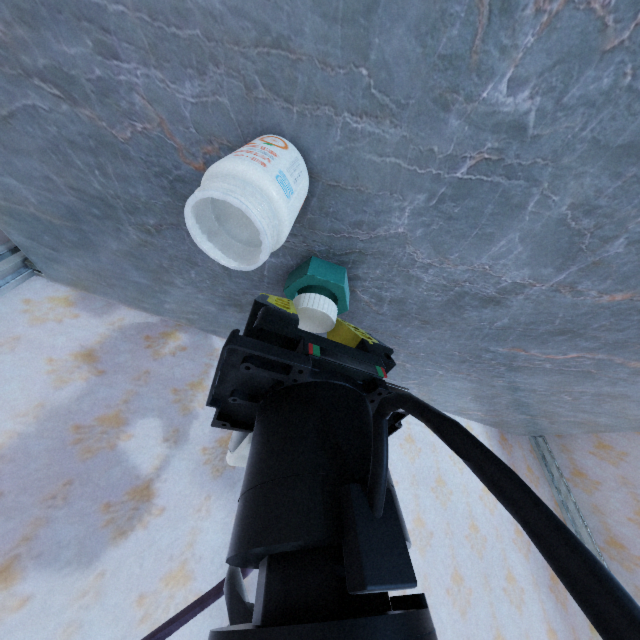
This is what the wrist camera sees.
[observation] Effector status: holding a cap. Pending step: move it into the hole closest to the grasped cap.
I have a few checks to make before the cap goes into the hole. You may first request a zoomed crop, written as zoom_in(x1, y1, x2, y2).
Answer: zoom_in(260, 240, 360, 340)
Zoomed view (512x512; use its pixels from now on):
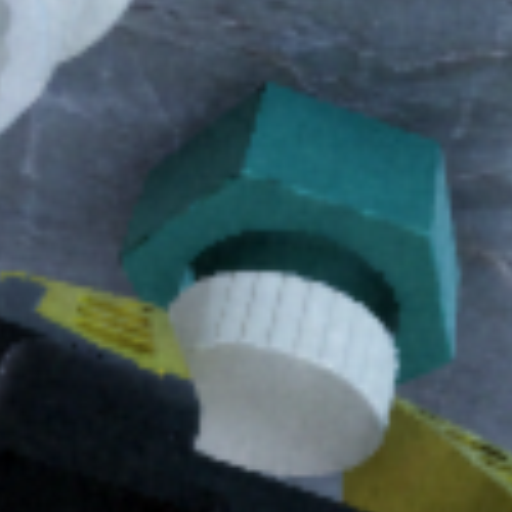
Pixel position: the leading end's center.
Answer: [281, 348]
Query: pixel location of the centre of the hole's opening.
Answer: [289, 312]
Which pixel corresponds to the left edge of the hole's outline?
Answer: [181, 289]
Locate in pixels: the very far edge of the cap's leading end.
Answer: [269, 408]
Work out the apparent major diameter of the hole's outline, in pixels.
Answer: 220
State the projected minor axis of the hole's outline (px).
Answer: 149
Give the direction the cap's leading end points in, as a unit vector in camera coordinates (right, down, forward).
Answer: [0.18, -0.83, 0.53]
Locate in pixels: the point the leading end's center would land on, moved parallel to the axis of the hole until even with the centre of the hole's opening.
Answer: [293, 287]
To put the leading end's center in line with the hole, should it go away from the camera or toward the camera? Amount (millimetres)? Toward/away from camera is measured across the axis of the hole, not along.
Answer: 6.9 mm away
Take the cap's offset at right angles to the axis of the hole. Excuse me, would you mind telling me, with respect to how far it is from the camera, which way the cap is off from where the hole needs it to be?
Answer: Too near the camera
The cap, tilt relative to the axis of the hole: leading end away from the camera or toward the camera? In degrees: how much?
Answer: 5° toward
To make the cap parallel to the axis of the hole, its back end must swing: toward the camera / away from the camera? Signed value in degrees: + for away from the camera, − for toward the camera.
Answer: -5
